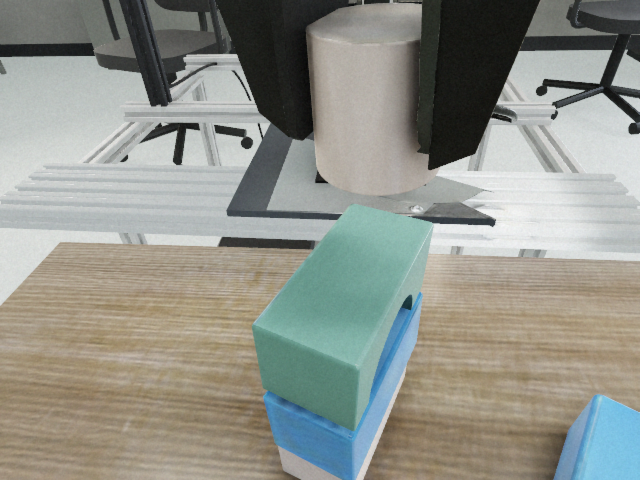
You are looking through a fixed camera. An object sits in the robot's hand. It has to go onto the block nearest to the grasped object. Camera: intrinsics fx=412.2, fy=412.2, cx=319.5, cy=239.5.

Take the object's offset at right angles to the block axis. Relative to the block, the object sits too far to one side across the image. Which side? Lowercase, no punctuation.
right

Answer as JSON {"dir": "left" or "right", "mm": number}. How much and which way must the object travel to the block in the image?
{"dir": "left", "mm": 5.0}

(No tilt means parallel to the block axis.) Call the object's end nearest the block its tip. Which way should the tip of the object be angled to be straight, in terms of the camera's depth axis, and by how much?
Toward the camera, 2°

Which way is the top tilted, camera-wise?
Toward the camera.
